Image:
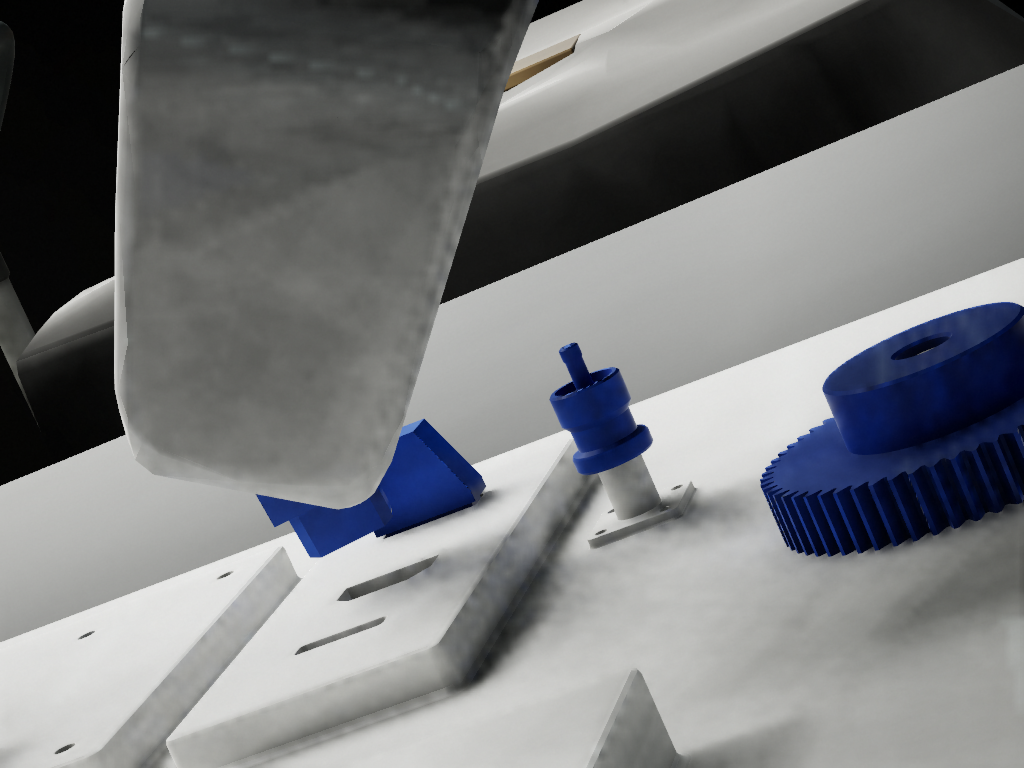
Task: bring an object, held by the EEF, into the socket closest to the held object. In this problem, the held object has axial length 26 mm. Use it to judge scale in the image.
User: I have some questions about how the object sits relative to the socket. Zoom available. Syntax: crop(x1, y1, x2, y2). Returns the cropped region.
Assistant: crop(230, 430, 490, 690)
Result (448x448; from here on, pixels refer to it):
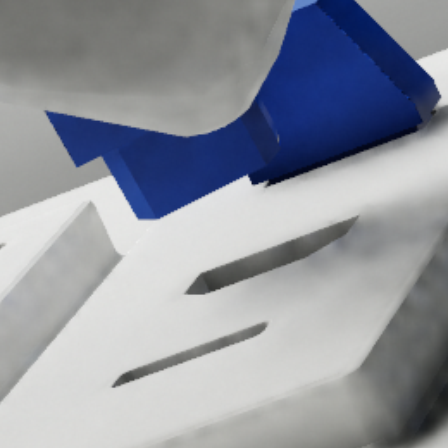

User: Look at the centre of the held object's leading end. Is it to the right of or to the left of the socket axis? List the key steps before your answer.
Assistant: Bottom at x=207, y=176, socket at x=270, y=257
Gap along the axis ≈ 9.1 mm
Pushed straight in, it lands at x=243, y=254
Its miss has a component of 23.1 px left
Scale that way ≈ 9.78 px/mm
Offset = 23.1 / 9.78 = 2.4 mm
Answer: Left

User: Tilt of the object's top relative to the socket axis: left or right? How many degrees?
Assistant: 4° left

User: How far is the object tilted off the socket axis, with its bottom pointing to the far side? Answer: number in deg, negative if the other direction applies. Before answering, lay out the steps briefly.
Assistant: If it were straight, the object would be seen about 79° from end-on
It's seen about 65° from end-on
Its top leans 79 - 65 = 14° to the near side, so its bottom points to the far side
Answer: 14

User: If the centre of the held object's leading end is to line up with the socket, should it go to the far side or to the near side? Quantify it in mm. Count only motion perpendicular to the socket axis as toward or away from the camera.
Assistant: 6.8 mm to the near side
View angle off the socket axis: 78°
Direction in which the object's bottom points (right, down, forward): [0.42, 0.81, 0.41]
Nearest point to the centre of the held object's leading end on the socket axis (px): x=233, y=177
